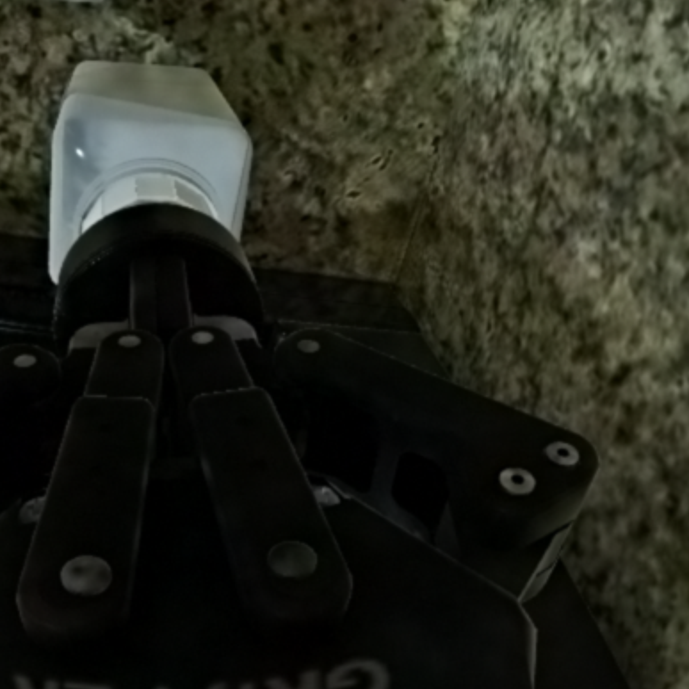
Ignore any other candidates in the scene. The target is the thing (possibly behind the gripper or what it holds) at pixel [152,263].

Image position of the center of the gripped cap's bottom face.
(154, 291)
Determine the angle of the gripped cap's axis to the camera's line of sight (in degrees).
31°
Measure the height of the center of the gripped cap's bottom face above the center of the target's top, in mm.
31.0 mm
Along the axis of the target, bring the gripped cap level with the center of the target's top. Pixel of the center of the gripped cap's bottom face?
(149, 243)
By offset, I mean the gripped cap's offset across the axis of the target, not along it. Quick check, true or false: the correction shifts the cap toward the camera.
False
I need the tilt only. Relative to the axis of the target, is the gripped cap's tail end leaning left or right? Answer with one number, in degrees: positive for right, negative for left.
+1
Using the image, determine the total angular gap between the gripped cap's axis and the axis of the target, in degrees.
1°
